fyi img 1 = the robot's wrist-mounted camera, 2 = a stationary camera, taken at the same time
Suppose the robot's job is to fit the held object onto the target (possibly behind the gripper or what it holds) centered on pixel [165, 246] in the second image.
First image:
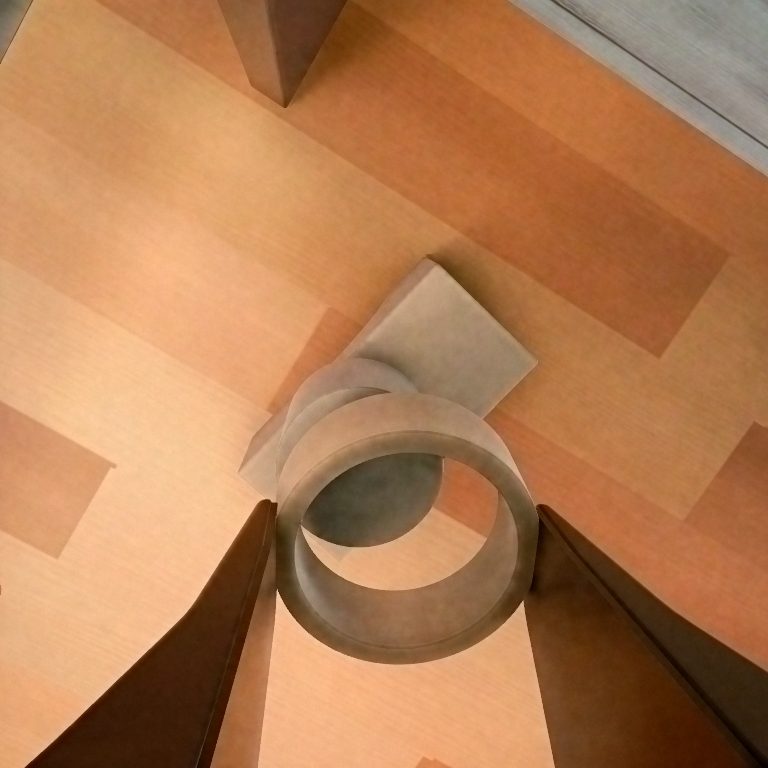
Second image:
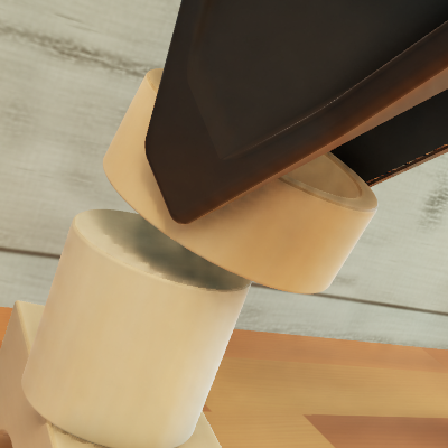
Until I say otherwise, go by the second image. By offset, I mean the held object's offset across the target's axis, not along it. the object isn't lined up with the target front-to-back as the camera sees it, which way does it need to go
forward, toward the camera
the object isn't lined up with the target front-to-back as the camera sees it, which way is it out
back, away from the camera
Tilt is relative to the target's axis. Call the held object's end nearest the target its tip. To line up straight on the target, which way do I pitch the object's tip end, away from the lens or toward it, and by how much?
Toward the lens, 3°
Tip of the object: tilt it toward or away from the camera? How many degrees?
Toward, 3°
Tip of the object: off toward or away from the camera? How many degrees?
Away, 3°
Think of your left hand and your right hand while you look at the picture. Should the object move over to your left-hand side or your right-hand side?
It should move over to the left-hand side.
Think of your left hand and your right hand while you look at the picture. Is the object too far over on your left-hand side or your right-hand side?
It's too far over on the right-hand side.
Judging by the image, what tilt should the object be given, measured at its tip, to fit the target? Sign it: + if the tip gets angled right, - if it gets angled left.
9°
